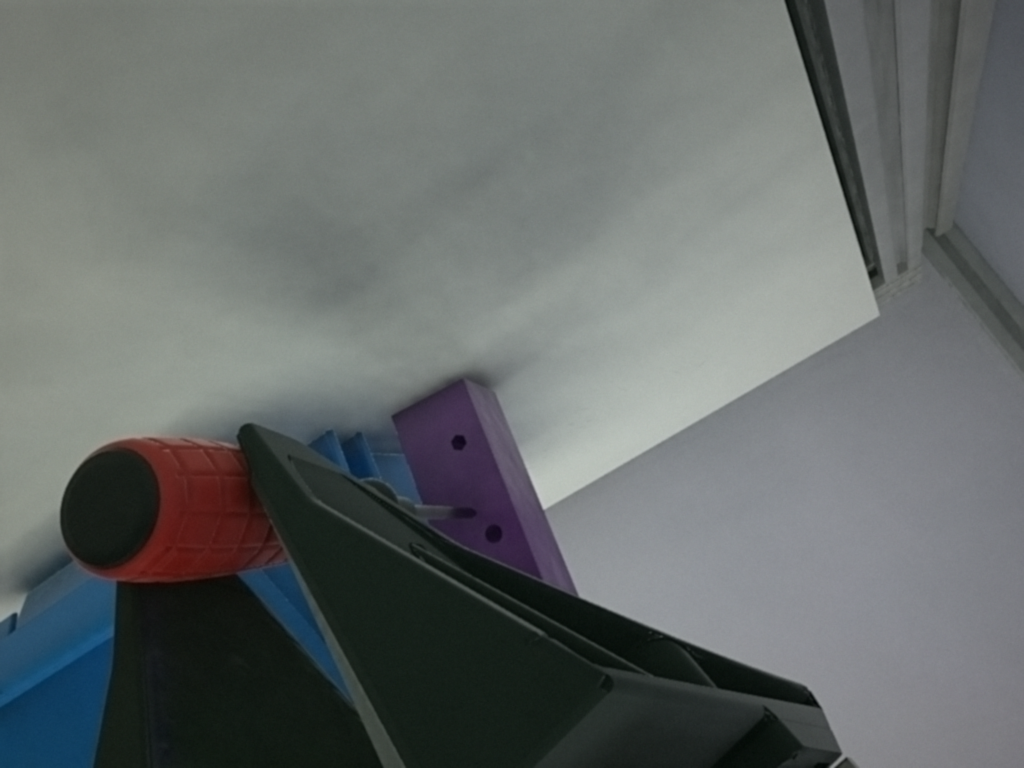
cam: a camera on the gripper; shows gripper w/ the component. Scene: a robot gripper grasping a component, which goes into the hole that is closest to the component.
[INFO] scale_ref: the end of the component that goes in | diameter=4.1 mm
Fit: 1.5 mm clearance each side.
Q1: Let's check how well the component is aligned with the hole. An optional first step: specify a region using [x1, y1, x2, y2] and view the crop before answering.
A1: [420, 480, 520, 580]
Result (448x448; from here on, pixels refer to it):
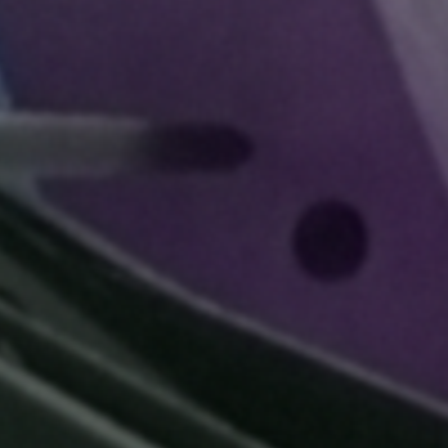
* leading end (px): (246, 149)
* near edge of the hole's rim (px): (369, 238)
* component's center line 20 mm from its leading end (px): (165, 147)
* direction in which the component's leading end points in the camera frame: [0.26, 0.19, 0.95]
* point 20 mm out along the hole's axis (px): (237, 252)
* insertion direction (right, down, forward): [0.33, 0.17, 0.93]
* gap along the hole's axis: 2.3 mm
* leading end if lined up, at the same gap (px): (320, 242)
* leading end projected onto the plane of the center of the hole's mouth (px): (256, 148)
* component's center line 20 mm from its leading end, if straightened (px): (147, 152)

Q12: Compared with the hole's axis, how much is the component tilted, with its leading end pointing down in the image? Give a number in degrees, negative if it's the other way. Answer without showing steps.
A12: 1

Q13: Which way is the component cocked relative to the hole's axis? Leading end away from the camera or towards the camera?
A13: away

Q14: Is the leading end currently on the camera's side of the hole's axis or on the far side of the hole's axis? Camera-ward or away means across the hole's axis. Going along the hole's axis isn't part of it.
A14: far side

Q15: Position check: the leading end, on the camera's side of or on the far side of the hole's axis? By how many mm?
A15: 6.1 mm to the far side
